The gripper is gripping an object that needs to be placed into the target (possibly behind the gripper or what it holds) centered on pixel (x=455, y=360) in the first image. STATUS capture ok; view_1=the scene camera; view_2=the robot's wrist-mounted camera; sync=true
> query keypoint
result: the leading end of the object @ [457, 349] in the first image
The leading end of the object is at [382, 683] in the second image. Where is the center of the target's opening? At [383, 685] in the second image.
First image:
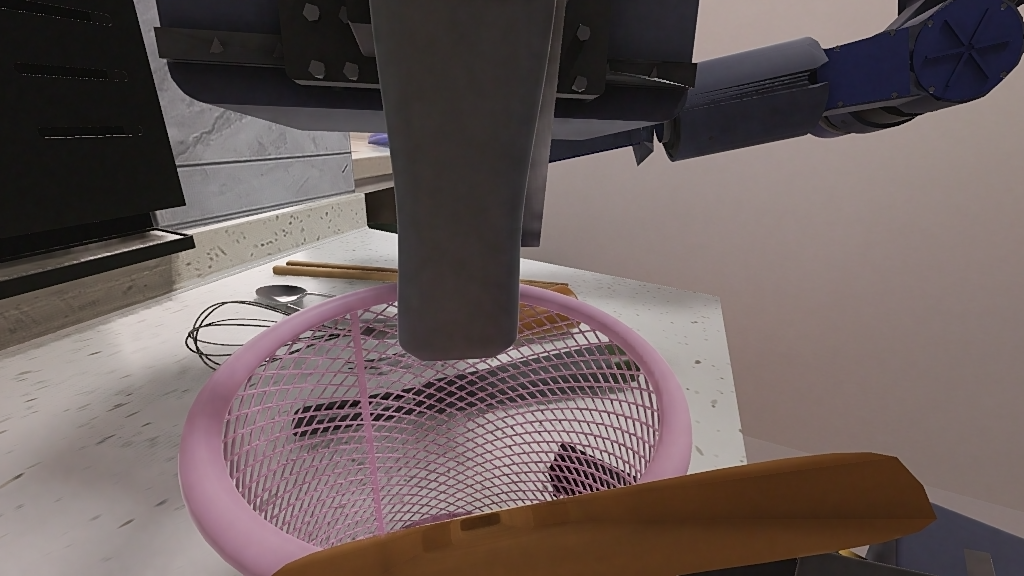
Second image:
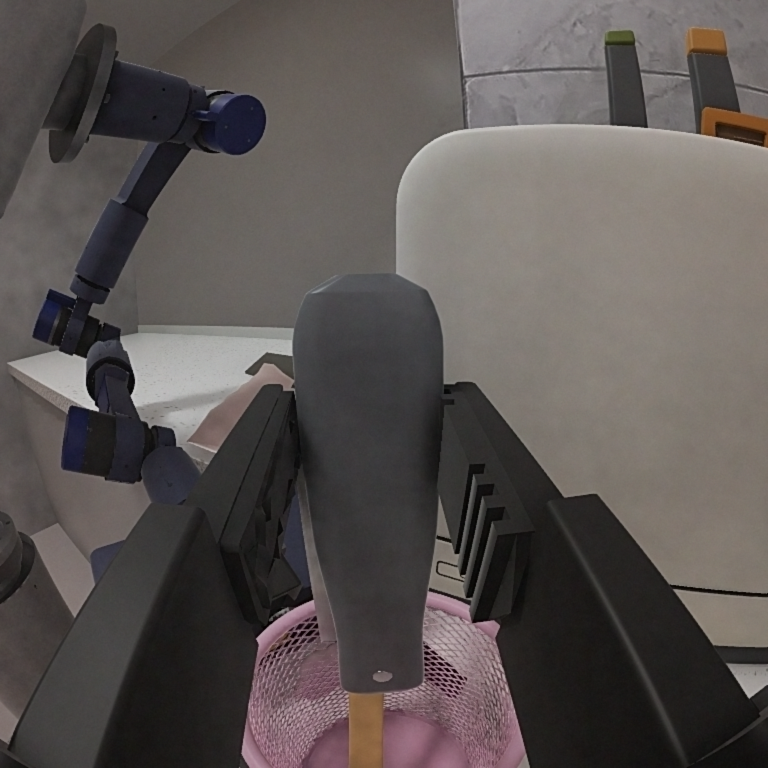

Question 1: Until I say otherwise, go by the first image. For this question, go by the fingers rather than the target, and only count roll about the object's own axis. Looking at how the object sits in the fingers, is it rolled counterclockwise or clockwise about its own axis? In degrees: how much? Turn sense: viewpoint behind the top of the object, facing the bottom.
counterclockwise, 1.3°

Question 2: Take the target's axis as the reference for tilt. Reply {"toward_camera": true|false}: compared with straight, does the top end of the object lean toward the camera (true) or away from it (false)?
{"toward_camera": true}

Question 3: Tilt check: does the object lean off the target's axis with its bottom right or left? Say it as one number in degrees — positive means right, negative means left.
-0.7

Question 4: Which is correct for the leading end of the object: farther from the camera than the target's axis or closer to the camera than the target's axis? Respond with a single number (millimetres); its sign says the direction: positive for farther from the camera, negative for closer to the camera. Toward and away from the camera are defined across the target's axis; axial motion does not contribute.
0.5

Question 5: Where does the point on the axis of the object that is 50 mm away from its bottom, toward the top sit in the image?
[463, 51]

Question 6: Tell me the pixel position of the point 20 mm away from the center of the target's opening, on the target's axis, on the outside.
[455, 262]

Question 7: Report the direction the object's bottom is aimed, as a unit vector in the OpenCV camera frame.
[-0.07, 0.89, 0.45]

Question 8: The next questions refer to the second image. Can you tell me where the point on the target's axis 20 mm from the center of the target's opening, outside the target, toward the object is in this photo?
[382, 646]

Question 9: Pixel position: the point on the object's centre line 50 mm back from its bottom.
[375, 544]

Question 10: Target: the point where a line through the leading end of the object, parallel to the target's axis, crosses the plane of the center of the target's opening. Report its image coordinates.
[382, 687]

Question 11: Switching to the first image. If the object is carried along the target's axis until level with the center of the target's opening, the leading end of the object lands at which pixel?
[457, 358]

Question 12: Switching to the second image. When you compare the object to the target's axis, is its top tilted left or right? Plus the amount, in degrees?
left, 0.7°

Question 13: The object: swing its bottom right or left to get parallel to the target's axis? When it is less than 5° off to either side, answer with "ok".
ok
